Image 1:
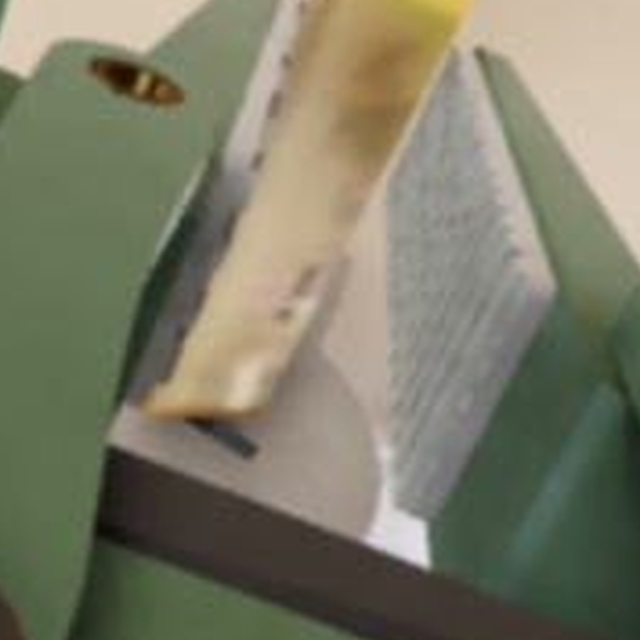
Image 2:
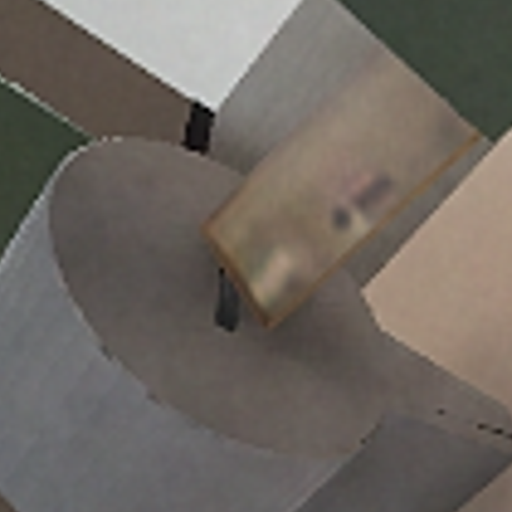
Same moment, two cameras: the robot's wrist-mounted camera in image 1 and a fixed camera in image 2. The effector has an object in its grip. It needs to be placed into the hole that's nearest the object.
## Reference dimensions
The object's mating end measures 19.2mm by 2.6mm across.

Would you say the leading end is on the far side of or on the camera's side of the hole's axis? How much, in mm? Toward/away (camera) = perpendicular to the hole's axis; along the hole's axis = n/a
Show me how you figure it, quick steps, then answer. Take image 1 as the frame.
Image 1: leading end at [197, 413], hole at [197, 417]
Image 2: leading end at [232, 279], hole at [230, 283]
Let g be the gap along the axis, d the offset away from image 1's camera, and s the offset to the right in image 1
s ≈ -0.3 mm
In image 1 it looks 0.5 mm out along the axis: 0.7 g + 0.71 d = 0.5
In image 2 it looks -0.1 mm across the axis (right is positive): 0.88 d + 0.47 s = -0.1
Solving: g = 0.7 mm, d = 0.0 mm
So: 0.0 mm

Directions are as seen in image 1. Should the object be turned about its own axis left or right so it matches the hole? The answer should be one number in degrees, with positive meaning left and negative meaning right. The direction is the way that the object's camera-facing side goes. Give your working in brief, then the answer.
Across its leading end, its midline runs from [136, 410] to [254, 416]
Matched to the hole, that would run from [143, 380] to [251, 446]
So it's rolled about 41° right
So: 41

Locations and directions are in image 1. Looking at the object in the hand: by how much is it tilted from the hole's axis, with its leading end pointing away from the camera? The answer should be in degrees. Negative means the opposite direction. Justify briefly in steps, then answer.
If it were straight, the object would be seen about 45° from end-on
It's seen about 51° from end-on
Its rear end leans 51 - 45 = 6° away from the camera, so its leading end points towards the camera
So: -6

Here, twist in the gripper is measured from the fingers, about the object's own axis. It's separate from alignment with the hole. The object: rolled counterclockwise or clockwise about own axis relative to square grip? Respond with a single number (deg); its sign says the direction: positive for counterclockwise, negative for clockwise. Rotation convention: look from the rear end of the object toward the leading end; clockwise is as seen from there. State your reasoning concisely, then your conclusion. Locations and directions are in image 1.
Across its leading end, its midline runs from [136, 410] to [254, 416]
Square in the fingers, that would run from [137, 389] to [256, 436]
So it's rolled about 26° counterclockwise
So: 26
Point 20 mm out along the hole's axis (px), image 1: [244, 322]
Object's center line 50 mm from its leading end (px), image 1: [327, 133]
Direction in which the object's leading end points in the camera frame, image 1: [-0.38, 0.85, 0.36]
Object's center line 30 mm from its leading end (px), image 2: [370, 142]
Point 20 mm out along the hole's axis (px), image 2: [307, 190]
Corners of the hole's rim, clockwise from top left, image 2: [225, 237], [244, 248], [235, 335], [214, 323]
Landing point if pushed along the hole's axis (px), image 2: [230, 282]
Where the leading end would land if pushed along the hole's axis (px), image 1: [195, 416]

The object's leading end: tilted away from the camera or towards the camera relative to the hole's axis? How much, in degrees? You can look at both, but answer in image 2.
Towards, 4°

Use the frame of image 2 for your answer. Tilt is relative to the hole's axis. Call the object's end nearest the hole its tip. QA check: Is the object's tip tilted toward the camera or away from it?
The tip is tilted 4° toward the camera.
